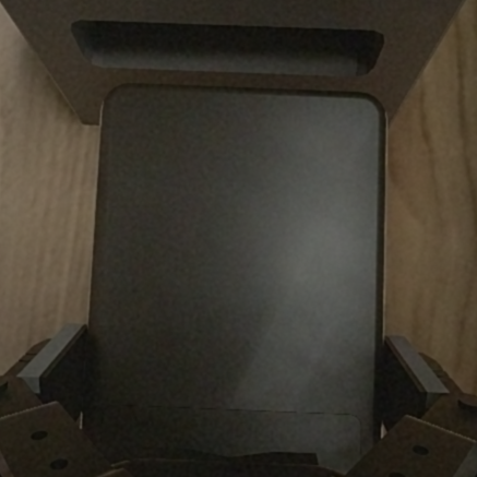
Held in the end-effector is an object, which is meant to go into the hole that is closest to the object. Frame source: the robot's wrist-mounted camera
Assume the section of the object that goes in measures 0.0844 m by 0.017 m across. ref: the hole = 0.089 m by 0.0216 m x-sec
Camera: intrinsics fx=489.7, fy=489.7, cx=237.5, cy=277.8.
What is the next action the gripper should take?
Swing the object's tail end 6 degrees nearer to the camera, pivoting on its leading end. Move the object 6 mm to the left and 7 mm nearer to the camera. Then guide it straight in.
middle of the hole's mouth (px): [227, 50]
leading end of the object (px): [245, 94]
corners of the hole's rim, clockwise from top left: [64, 19], [389, 30], [369, 77], [89, 66]
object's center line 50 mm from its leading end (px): [238, 257]
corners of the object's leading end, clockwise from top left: [114, 77], [376, 88], [363, 110], [126, 100]
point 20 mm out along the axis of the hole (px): [223, 112]
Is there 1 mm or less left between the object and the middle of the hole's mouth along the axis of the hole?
no
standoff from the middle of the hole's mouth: 10 mm
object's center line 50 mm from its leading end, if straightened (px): [236, 254]
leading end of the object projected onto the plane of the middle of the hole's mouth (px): [246, 65]
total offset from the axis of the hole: 9 mm
